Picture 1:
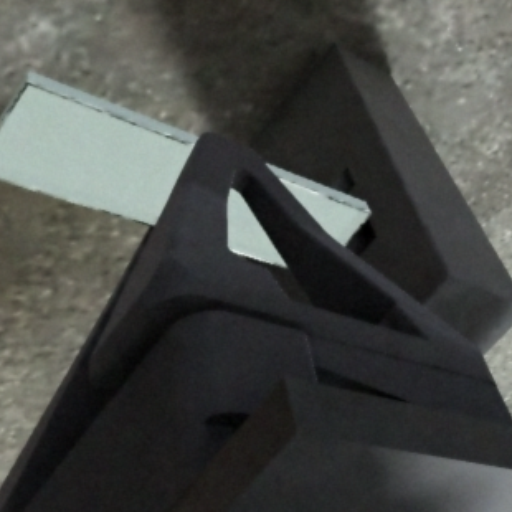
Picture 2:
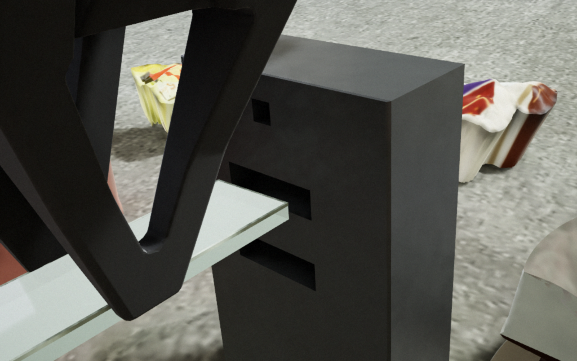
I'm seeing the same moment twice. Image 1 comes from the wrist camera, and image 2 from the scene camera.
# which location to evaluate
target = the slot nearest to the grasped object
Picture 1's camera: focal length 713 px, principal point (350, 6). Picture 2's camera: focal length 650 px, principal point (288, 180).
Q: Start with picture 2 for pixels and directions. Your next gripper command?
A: Swing the grasped object's tail end 3° away from the camera, pivoting on its leading end. Shift the grasped object 5.6 mm towards the camera. Then guide it straight in.
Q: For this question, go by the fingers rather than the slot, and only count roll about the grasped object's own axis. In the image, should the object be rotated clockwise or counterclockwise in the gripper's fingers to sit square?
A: clockwise
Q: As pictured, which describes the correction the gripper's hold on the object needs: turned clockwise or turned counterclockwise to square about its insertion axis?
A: It needs to be turned clockwise.
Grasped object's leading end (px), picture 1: (342, 240)
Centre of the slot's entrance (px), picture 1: (339, 261)
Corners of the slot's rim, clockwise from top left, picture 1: (367, 215), (376, 236), (312, 309), (305, 285)
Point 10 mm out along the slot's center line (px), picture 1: (312, 251)
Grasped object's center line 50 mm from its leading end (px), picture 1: (187, 186)
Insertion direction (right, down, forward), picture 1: [0.75, 0.47, 0.48]
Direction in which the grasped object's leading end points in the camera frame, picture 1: [0.76, 0.43, 0.49]
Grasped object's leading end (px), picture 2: (252, 198)
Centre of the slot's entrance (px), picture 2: (268, 189)
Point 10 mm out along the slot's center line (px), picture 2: (240, 205)
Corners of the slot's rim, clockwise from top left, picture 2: (228, 161), (310, 190), (311, 220), (232, 189)
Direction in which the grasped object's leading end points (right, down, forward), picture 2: [0.65, -0.35, 0.67]
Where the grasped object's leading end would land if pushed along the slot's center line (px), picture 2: (256, 196)
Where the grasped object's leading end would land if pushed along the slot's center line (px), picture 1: (347, 241)
